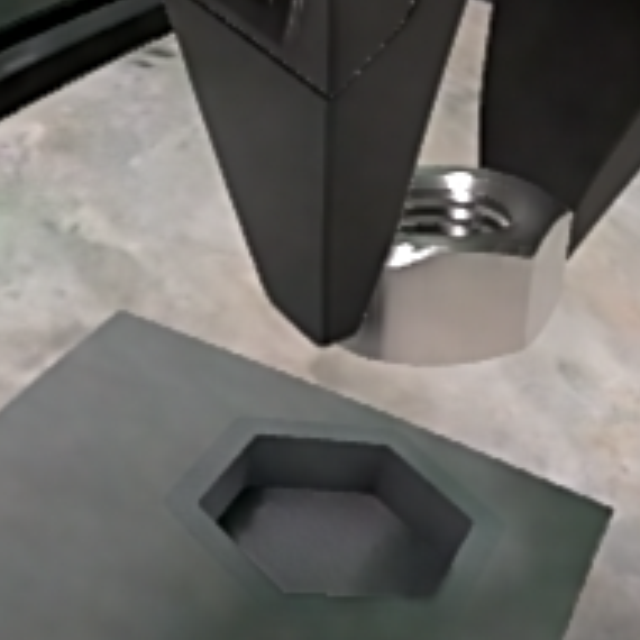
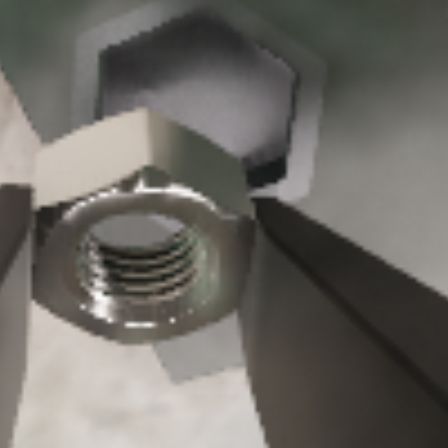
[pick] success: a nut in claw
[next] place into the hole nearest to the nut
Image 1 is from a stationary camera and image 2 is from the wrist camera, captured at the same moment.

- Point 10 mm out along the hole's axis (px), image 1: [361, 437]
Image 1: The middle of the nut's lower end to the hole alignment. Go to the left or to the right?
Left
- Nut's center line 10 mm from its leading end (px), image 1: [438, 226]
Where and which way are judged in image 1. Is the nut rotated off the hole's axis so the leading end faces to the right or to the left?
Right
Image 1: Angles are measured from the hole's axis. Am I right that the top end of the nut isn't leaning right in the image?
Yes
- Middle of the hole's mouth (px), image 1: [339, 511]
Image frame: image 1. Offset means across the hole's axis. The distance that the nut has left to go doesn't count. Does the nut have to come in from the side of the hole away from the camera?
Yes
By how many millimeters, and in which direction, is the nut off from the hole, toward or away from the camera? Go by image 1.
4.7 mm away from the camera
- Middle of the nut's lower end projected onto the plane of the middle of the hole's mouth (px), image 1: [372, 494]
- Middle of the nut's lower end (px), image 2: [134, 194]
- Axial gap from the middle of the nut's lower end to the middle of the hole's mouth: 23.5 mm
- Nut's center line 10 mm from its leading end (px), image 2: [138, 253]
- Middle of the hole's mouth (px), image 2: [192, 115]
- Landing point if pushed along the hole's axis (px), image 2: [152, 116]
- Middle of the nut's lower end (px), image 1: [432, 315]
